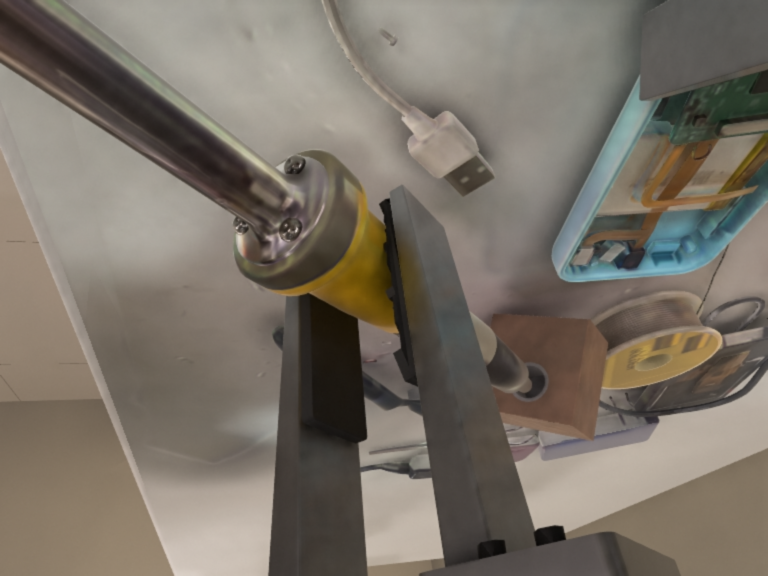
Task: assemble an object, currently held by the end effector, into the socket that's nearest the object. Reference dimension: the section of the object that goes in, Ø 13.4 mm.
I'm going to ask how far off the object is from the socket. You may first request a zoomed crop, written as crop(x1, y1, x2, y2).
crop(470, 340, 590, 460)
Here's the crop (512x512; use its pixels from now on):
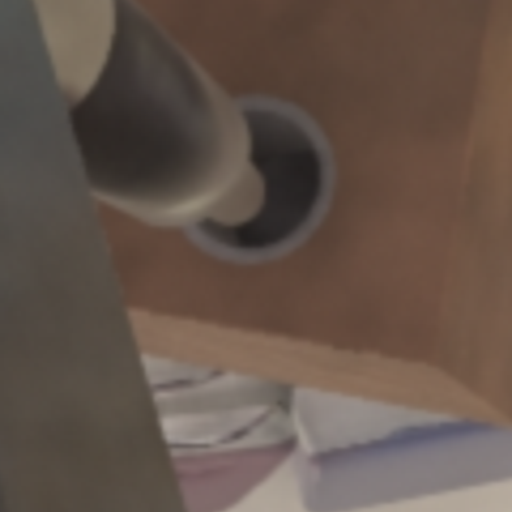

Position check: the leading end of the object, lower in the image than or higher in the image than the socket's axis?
Lower

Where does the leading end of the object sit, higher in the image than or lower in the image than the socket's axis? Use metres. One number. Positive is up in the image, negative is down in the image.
-0.0073

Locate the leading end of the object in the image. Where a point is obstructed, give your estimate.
[232, 192]

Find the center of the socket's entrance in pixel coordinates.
[250, 178]

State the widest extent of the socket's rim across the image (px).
143

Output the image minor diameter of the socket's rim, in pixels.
134

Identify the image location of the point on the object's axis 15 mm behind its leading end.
[166, 144]

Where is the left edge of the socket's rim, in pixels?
[182, 191]

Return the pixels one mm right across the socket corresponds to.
9.9

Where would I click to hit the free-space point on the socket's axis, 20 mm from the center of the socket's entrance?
[170, 117]

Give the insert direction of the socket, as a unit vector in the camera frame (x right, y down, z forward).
[0.56, 0.41, 0.72]

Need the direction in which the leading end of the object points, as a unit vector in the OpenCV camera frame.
[0.57, 0.40, 0.72]

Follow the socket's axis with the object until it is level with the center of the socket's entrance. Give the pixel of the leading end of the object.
[301, 242]

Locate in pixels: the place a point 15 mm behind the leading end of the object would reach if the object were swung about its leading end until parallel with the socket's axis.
[168, 144]

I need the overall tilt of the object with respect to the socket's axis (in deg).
0.6
